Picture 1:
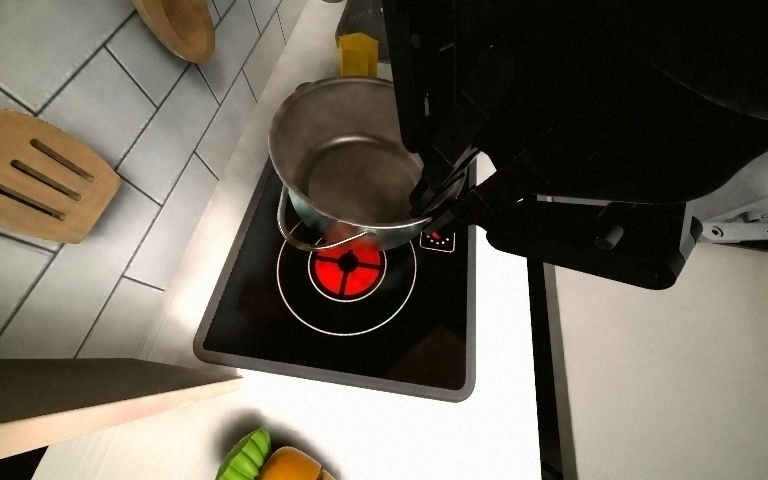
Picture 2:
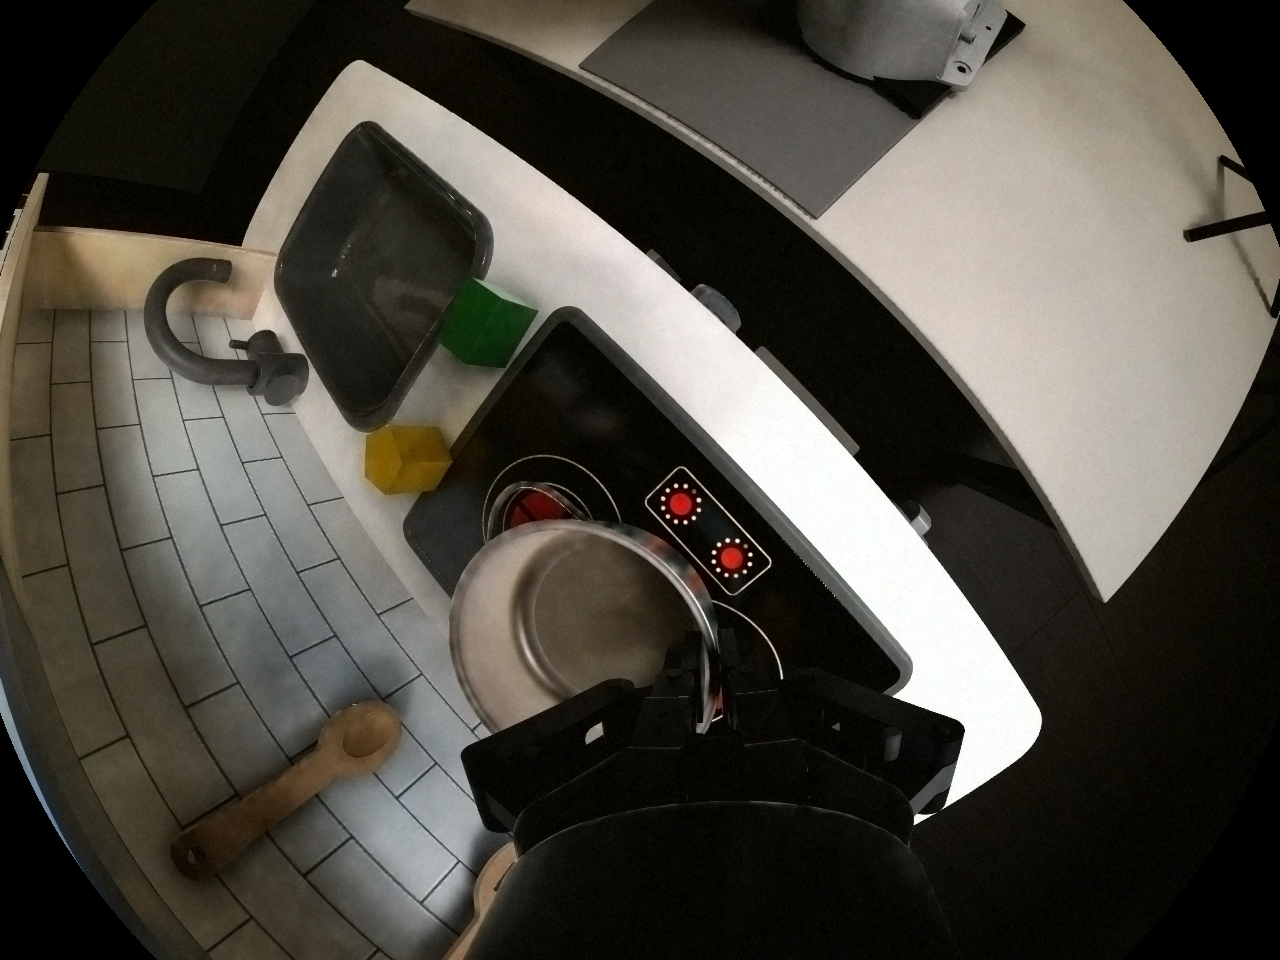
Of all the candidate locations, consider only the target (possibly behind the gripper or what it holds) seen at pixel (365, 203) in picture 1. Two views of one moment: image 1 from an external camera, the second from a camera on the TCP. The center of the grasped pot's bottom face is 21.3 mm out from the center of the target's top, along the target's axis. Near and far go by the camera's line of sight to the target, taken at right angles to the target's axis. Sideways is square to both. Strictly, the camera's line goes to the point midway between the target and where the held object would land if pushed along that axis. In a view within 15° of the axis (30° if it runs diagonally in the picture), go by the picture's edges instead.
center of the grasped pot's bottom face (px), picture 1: (364, 190)
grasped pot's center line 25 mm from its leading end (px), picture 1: (368, 170)
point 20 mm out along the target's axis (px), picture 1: (365, 189)
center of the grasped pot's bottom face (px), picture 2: (610, 627)
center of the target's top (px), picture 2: (622, 607)
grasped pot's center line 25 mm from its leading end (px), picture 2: (592, 644)
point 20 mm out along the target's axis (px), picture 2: (609, 622)
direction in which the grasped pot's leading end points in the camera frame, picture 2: [0.26, -0.03, 0.97]
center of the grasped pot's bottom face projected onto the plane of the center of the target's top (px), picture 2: (624, 610)
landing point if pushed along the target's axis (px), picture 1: (364, 204)
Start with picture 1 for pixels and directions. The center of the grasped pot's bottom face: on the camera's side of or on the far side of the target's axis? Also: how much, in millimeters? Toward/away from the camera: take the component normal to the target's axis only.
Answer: 1.9 mm to the camera's side
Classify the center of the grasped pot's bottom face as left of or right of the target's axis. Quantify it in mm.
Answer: 1.0 mm left
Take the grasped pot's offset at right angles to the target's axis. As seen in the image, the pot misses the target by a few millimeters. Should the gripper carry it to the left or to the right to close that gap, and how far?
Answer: To the right, 1.0 mm
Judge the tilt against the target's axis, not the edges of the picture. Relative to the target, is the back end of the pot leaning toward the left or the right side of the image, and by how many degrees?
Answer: Toward the right side, 7.3 degrees
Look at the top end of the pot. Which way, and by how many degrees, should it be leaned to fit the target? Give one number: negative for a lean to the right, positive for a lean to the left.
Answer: +7.3°
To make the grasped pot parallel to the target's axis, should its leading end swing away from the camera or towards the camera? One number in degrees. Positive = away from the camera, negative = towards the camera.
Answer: 1.7
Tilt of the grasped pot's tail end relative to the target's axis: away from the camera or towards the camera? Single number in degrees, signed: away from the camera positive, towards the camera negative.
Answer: 1.7
